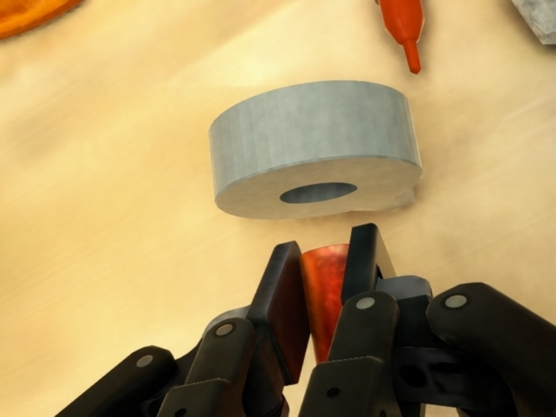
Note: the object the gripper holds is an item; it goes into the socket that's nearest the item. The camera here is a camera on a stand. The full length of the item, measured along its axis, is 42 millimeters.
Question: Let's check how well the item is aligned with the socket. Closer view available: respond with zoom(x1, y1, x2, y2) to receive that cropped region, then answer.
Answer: zoom(230, 130, 430, 330)
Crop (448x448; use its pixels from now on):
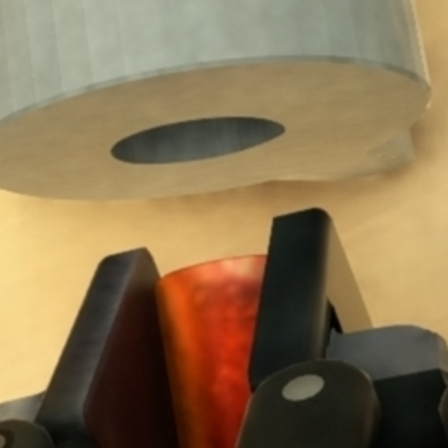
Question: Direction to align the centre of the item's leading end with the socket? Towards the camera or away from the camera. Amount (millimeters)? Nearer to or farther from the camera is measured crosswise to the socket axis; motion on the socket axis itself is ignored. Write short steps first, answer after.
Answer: Leading end at (232, 270), socket at (197, 141)
Gap along the axis ≈ 20.8 mm
Pushed straight in, it lands at (209, 112)
Its miss has a component of 26.8 px towards the camera
Scale that way ≈ 2.03 px/mm
Offset = 26.8 / 2.03 = 13.2 mm
Final answer: 13.2 mm away
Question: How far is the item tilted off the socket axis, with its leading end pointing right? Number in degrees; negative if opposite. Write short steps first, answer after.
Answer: Leading end at (232, 270)
10 mm back along its center line: (245, 348)
If it were straight, that would be at (244, 349)
The difference has a component of 1.4 px right
At about 8.12 px/mm, that's 1.4 / 8.12 = 0.2 mm
Its back end leans asin(0.2 / 10) = 1° that way, so its leading end points left
Final answer: -1
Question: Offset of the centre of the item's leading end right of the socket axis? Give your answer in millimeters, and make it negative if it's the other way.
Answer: 2.1
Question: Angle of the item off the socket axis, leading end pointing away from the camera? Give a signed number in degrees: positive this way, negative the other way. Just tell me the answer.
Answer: 1
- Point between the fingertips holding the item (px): (238, 299)
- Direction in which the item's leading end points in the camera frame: [-0.14, -0.96, 0.26]
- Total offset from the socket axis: 13.3 mm
